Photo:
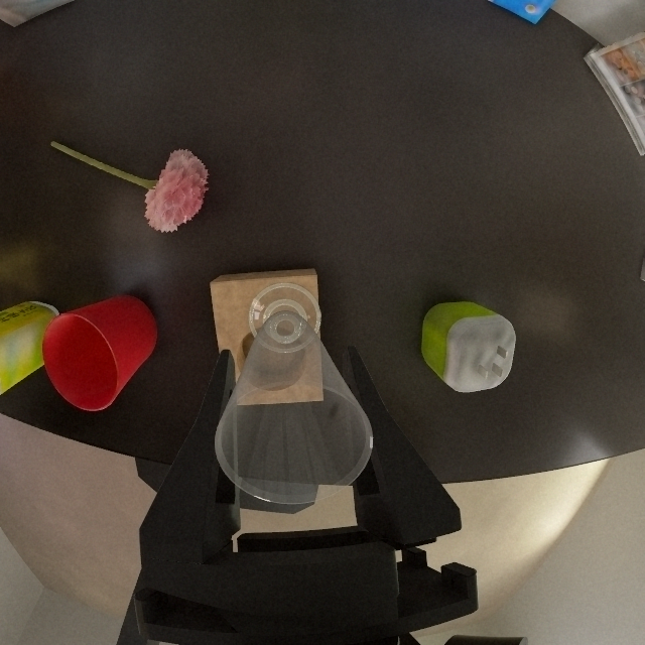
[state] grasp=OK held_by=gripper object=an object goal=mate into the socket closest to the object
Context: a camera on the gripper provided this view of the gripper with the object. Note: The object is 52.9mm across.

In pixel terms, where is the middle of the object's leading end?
[284, 318]
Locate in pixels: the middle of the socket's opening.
[271, 359]
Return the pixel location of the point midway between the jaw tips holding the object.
[288, 352]
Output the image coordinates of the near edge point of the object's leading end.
[291, 282]
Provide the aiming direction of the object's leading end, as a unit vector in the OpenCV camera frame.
[-0.13, -0.28, 0.95]
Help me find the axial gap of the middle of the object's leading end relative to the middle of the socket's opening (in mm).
1.8
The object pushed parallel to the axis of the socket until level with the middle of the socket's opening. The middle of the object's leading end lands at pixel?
[284, 317]
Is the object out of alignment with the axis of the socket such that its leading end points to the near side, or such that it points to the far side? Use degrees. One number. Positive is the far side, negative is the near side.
1
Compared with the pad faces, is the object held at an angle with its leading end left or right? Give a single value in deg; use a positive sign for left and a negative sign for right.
1
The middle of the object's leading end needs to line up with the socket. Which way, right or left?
left
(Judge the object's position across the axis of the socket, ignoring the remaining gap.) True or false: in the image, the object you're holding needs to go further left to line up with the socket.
True
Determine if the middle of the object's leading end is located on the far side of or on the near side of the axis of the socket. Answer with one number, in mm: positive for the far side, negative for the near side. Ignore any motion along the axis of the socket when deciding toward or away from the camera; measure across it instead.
-34.6
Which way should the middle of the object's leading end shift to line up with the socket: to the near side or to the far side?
far side
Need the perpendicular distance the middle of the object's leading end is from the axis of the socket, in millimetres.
34.9
